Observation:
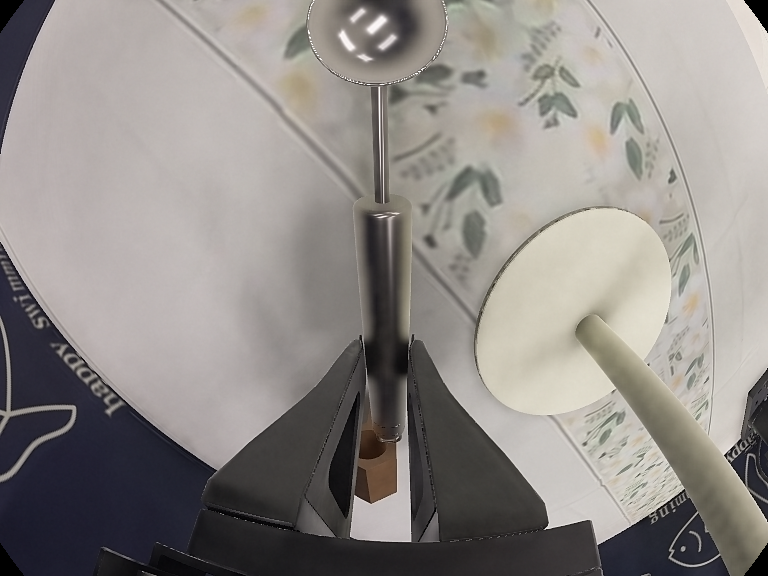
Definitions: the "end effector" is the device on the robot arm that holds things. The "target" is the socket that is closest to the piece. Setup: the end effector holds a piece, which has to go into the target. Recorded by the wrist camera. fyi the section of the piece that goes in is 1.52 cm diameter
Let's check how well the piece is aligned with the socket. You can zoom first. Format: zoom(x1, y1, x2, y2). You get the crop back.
zoom(300, 330, 450, 480)
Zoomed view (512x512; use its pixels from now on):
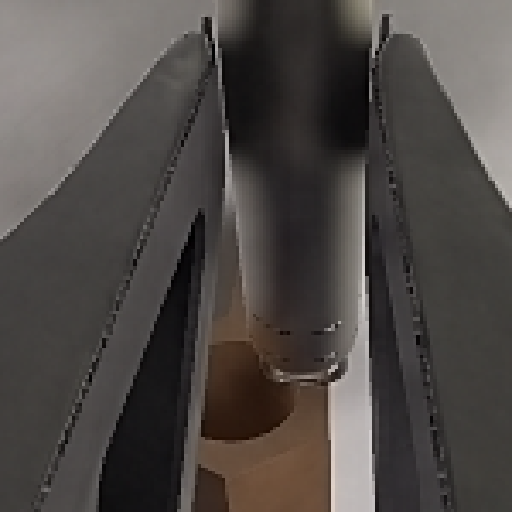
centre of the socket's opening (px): [232, 389]
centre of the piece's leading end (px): [304, 383]
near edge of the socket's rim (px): [235, 442]
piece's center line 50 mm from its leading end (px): [299, 184]
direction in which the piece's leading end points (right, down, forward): [0.03, 0.82, 0.57]

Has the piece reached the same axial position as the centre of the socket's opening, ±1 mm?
yes
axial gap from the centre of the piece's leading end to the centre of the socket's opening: 0.3 mm
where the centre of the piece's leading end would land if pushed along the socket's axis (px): [304, 384]
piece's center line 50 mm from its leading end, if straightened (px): [294, 129]

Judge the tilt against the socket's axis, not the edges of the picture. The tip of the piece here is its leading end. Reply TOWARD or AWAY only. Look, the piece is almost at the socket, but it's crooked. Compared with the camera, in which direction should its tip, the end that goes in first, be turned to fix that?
TOWARD
